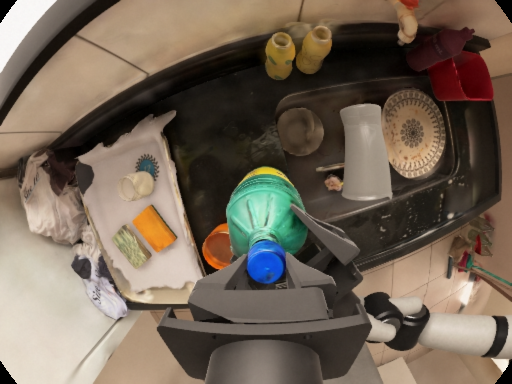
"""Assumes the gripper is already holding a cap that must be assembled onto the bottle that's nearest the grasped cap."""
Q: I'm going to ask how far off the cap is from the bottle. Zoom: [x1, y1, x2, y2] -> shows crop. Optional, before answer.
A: [220, 200, 320, 300]
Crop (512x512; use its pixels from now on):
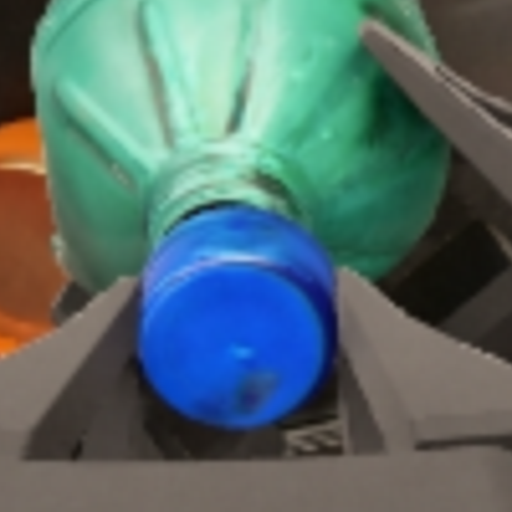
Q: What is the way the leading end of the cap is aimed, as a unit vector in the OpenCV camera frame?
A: [0.06, -0.11, 0.99]
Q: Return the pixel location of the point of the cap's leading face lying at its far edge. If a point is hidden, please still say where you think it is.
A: [237, 381]
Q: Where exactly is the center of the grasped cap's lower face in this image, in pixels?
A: [239, 296]
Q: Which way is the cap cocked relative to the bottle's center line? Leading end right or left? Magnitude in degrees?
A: right, 1 deg
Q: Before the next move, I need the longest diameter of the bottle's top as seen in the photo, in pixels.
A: 154 px
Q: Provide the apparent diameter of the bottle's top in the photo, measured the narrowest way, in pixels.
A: 134 px
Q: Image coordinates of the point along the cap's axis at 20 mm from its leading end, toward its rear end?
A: [238, 346]
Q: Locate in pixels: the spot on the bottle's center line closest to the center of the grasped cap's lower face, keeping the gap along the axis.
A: [229, 274]
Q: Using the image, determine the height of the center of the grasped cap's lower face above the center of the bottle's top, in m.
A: 0.0031 m
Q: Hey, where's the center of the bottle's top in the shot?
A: [229, 266]
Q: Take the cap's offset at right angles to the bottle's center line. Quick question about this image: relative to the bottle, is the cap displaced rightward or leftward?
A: It's displaced rightward.
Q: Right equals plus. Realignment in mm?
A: -1.9 mm
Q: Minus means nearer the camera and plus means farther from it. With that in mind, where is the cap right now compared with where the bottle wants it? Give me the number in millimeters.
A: +4.3 mm
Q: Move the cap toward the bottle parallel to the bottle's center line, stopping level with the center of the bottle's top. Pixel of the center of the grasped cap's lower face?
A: [239, 287]
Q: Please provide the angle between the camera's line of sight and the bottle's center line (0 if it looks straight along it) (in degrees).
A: 27 deg
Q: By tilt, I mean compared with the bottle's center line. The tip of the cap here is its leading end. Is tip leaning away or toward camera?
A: away
